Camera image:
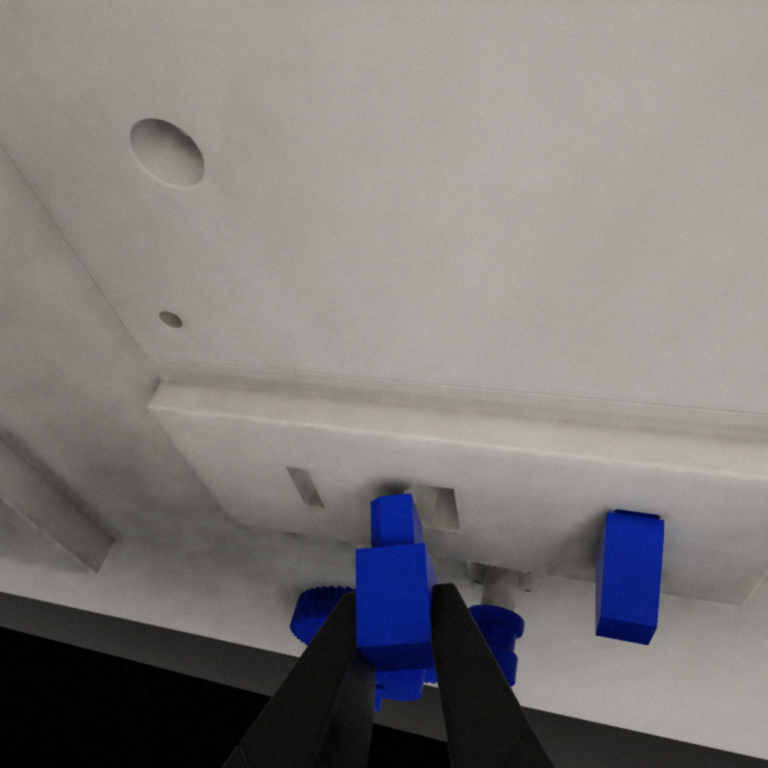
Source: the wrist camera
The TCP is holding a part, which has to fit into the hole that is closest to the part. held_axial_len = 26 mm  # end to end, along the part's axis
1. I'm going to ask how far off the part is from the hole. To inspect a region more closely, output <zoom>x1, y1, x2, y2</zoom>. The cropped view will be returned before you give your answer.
<zoom>280, 438, 610, 768</zoom>
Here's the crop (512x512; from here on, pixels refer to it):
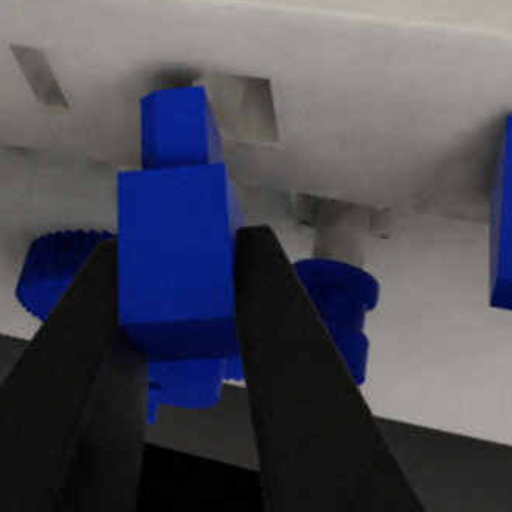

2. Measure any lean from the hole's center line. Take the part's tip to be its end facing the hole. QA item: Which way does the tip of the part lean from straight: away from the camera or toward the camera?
The tip leans 2° toward the camera.

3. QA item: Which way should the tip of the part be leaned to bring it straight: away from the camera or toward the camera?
The tip should be leaned 2° away from the camera.

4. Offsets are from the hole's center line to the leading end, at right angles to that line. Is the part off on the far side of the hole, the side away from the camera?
No

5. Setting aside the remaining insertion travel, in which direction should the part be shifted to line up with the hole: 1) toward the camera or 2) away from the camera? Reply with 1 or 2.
2

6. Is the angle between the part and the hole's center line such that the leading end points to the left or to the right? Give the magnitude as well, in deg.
left, 16°
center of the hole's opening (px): [235, 110]
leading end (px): [181, 116]
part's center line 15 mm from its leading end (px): [186, 237]
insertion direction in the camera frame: [0.24, -0.78, 0.58]
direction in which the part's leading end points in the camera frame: [-0.03, -0.83, 0.56]
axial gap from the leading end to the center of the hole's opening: 0.5 cm
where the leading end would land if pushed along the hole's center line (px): [189, 83]
